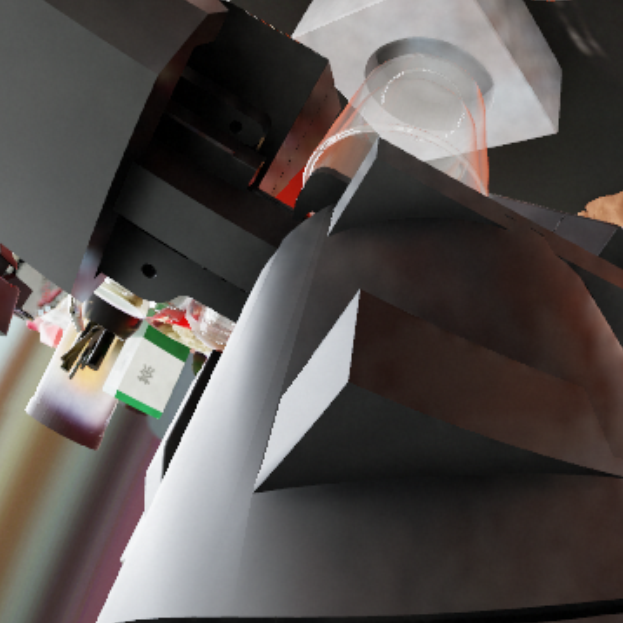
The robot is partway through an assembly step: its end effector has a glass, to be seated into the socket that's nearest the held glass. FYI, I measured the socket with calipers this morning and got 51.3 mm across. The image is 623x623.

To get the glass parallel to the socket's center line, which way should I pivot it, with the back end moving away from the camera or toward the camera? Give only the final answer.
away
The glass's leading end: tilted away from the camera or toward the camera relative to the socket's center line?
away
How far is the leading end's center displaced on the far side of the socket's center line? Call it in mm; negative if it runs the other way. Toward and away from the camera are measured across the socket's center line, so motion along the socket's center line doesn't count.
1.3
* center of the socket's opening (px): (428, 87)
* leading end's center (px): (422, 105)
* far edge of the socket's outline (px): (416, 127)
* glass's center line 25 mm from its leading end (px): (411, 142)
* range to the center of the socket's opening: 21.0 cm
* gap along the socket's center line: 8.4 mm
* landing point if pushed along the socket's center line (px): (427, 89)
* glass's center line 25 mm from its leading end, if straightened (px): (406, 157)
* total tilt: 18°
